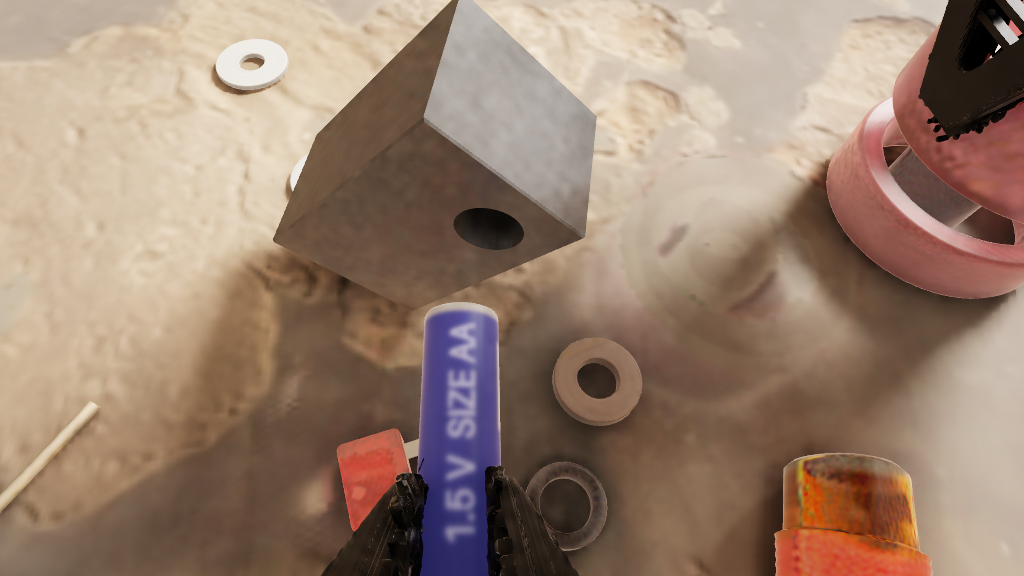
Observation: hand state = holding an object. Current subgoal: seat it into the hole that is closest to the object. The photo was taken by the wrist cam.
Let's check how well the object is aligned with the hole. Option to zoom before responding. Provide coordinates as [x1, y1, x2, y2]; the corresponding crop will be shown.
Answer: [130, 36, 670, 576]
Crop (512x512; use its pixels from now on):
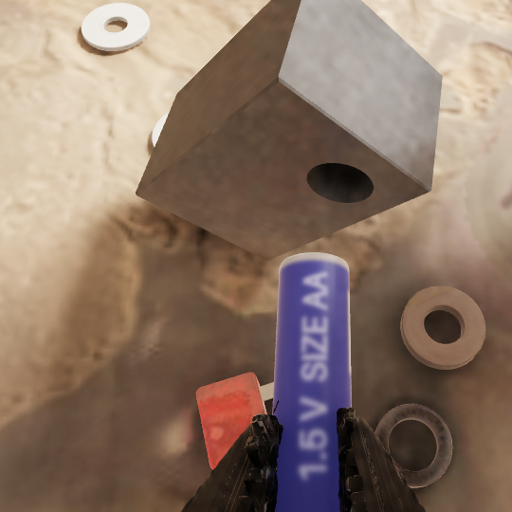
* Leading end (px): (314,260)
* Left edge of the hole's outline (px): (306,176)

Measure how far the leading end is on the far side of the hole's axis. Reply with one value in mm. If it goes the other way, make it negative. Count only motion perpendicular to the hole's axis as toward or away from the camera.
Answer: 2.1

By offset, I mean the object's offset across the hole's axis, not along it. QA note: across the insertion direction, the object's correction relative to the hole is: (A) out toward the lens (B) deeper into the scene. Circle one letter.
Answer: A
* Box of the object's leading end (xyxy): [282, 245, 345, 273]
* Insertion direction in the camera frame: [0.14, -0.86, 0.48]
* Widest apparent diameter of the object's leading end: 63 px
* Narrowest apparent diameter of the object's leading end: 27 px

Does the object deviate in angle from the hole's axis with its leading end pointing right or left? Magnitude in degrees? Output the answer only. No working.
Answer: 10 degrees left

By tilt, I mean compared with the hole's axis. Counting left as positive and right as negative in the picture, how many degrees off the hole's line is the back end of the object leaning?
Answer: -10°
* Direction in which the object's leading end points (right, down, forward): [-0.03, -0.88, 0.47]
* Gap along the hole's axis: 19.5 mm
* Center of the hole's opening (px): (340,183)
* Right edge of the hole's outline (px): (373,190)
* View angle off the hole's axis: 56 degrees
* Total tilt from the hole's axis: 10 degrees
